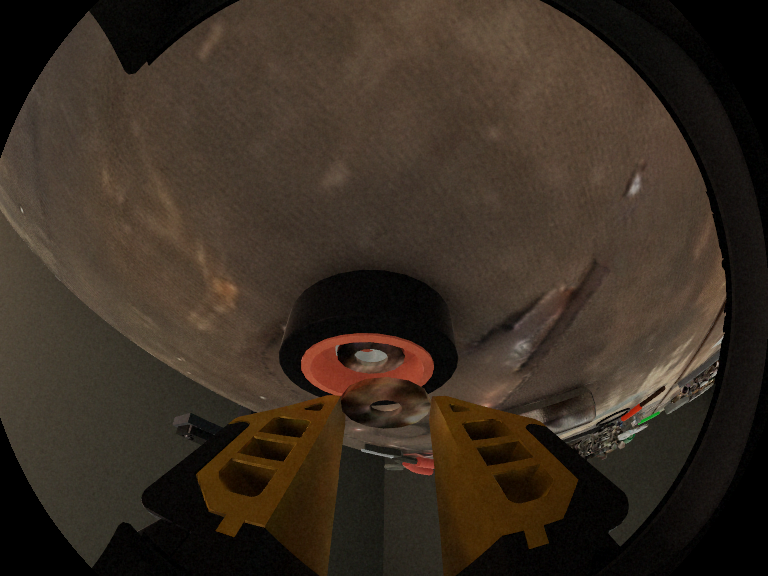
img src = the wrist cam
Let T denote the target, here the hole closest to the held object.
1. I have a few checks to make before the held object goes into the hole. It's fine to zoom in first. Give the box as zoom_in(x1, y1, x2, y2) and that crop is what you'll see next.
zoom_in(190, 220, 500, 530)
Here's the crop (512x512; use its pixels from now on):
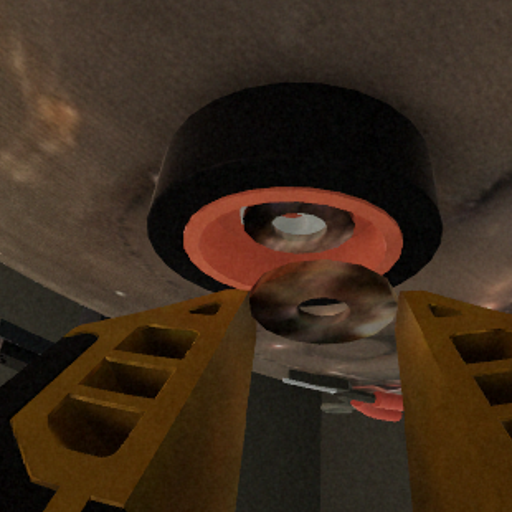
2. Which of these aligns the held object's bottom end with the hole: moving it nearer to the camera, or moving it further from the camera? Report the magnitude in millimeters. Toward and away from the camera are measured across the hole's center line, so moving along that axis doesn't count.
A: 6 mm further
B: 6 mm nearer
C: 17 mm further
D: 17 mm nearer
A
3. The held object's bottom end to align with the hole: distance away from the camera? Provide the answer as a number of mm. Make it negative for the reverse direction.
6
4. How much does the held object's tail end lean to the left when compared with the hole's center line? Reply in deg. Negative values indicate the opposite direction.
1
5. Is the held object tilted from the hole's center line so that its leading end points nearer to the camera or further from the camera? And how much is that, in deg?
11° further
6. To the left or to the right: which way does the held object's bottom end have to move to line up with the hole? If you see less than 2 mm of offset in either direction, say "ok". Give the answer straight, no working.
left
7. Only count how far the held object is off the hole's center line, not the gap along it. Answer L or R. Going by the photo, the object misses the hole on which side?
R
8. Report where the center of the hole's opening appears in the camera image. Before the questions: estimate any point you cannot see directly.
(291, 255)
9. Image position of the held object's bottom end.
(323, 302)
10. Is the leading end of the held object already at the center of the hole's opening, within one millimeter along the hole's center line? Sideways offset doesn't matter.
no
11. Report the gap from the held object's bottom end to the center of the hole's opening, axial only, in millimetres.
14
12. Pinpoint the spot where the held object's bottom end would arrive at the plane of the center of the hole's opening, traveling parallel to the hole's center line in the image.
(323, 243)
